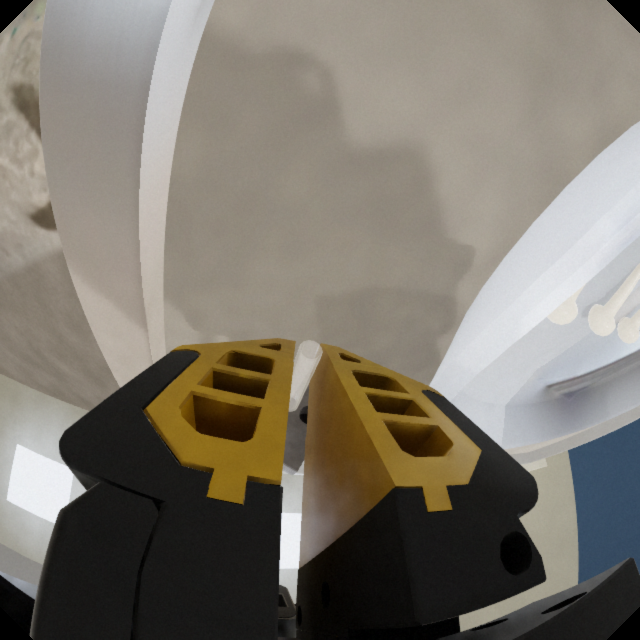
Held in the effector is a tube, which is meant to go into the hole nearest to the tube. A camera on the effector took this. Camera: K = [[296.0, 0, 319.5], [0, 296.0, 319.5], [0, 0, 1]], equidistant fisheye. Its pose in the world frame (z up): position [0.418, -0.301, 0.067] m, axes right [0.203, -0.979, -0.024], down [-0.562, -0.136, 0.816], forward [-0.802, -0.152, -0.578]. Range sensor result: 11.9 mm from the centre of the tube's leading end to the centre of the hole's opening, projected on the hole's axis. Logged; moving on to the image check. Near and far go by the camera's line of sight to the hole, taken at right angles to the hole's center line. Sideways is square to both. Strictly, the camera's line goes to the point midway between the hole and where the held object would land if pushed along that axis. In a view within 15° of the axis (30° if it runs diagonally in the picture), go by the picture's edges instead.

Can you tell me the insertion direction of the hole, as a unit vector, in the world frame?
[-1.00, 0.00, 0.00]
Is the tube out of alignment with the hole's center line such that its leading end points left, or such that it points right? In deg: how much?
Left, 0.4°
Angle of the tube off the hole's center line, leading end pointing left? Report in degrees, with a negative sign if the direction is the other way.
0.4
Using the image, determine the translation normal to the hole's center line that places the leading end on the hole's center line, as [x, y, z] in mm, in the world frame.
[0.0, -9.7, 0.5]
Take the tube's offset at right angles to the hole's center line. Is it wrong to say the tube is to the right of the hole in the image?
Yes
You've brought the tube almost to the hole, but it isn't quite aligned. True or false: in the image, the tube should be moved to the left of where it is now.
False
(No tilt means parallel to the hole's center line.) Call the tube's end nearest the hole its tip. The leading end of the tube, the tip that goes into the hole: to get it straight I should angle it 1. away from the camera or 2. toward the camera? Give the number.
1
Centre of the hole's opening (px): (308, 415)
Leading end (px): (289, 403)
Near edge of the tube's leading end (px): (285, 410)
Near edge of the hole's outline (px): (305, 423)
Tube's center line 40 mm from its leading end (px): (309, 352)
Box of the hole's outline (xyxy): [299, 405, 318, 424]
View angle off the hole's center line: 19.1°
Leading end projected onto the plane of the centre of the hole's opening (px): (286, 411)
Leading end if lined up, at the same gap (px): (314, 406)
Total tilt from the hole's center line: 2.7°
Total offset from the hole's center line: 10 mm
